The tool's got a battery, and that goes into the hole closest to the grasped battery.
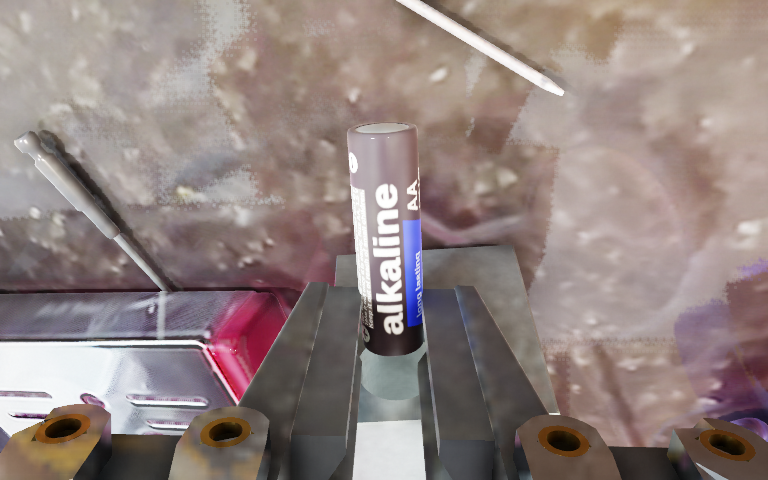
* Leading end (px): (394,346)
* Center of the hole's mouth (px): (397,365)
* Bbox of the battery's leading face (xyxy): [364, 331, 423, 362]
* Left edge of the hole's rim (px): (356,369)
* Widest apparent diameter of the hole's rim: 82 px
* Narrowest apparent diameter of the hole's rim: 65 px
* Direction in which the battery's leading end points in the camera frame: [0.05, 0.93, 0.36]
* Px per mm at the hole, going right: 4.2
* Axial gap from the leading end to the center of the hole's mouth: 9.1 mm
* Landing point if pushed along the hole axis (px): (396,371)
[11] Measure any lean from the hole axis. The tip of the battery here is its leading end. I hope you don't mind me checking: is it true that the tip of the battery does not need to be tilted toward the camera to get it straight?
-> Yes
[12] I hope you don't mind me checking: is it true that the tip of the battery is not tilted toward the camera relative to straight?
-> No
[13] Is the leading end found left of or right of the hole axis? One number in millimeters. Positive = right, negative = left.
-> -0.4
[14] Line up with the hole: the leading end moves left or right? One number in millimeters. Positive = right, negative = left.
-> 0.4
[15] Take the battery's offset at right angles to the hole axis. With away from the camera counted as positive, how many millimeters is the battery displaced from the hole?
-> -1.6 mm
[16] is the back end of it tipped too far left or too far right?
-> right
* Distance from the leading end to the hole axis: 1.6 mm
